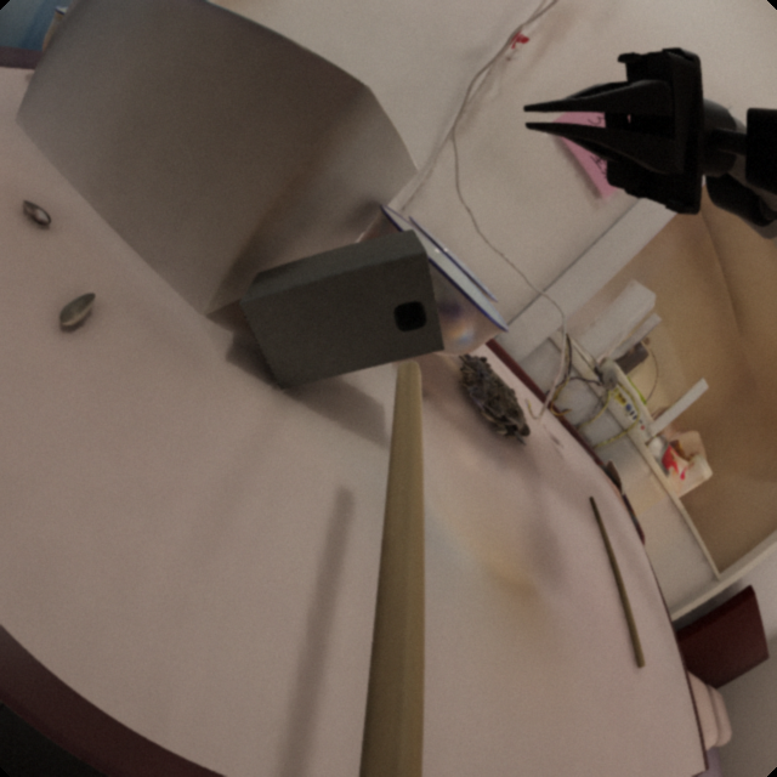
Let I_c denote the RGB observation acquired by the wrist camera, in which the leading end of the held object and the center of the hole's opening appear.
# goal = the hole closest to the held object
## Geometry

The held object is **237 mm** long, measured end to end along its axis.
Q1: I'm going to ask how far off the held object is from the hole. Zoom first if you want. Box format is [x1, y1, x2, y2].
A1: [320, 250, 520, 450]
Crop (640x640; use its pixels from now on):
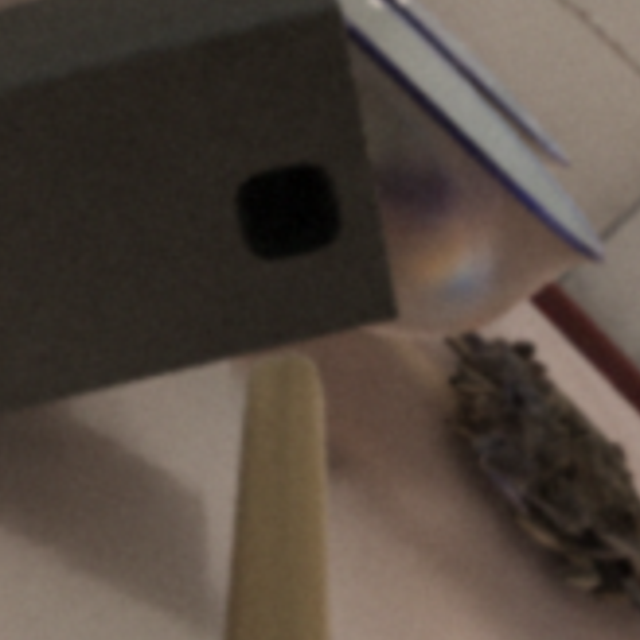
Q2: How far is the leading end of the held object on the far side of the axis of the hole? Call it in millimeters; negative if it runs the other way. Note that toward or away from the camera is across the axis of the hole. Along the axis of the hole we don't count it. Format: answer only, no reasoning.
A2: 0
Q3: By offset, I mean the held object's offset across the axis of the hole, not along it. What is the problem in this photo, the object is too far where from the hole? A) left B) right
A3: A
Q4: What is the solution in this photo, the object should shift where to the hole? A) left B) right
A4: B
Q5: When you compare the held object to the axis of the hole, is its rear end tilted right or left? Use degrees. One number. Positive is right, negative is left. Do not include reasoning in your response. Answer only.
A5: -6
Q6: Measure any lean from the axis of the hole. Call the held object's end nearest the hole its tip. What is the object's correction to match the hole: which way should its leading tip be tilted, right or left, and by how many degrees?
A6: Left, 6 degrees
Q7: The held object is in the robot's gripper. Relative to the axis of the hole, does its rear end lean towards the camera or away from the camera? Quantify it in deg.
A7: 10 degrees towards
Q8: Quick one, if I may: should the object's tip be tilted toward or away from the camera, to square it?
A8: Toward
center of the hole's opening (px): (289, 212)
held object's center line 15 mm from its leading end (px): (283, 462)
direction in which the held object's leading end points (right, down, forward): [0.06, -0.50, 0.86]
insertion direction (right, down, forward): [-0.08, -0.62, 0.78]
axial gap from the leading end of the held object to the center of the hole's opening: 32 mm
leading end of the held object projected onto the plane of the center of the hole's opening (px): (249, 225)
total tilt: 12 degrees
